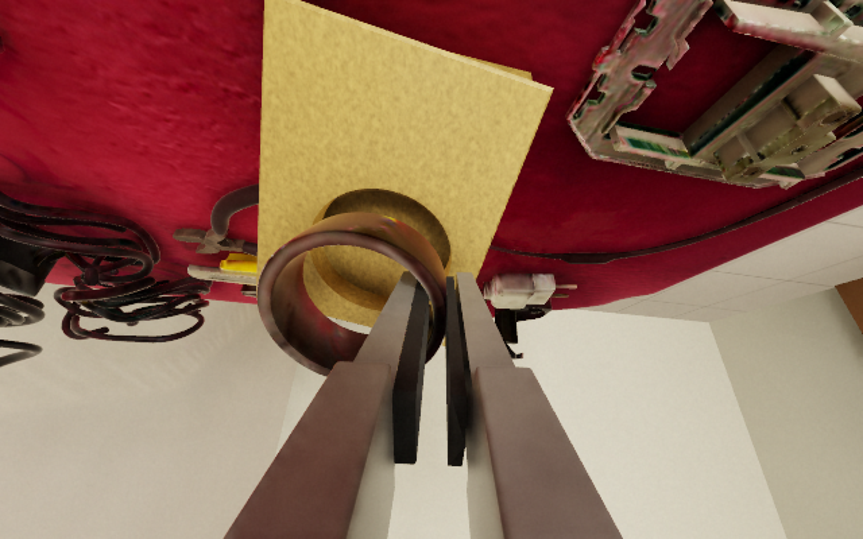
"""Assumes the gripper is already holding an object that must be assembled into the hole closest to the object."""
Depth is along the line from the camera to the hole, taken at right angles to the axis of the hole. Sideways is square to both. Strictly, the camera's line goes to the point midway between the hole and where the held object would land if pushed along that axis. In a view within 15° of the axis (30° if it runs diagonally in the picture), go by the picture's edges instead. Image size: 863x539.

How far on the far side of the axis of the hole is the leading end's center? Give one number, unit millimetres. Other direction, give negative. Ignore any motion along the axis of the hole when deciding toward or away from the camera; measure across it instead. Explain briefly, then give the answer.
Leading end at (368,283), hole at (380,255)
Gap along the axis ≈ 14.3 mm
Pushed straight in, it lands at (378,262)
Its miss has a component of 7.2 px away from the camera
Scale that way ≈ 2.72 px/mm
Offset = 7.2 / 2.72 = 2.6 mm
Answer: 2.6
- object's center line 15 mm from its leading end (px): (354,311)
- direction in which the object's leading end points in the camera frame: [0.03, -0.40, 0.92]
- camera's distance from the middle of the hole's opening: 9.9 cm
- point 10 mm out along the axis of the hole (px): (373,269)
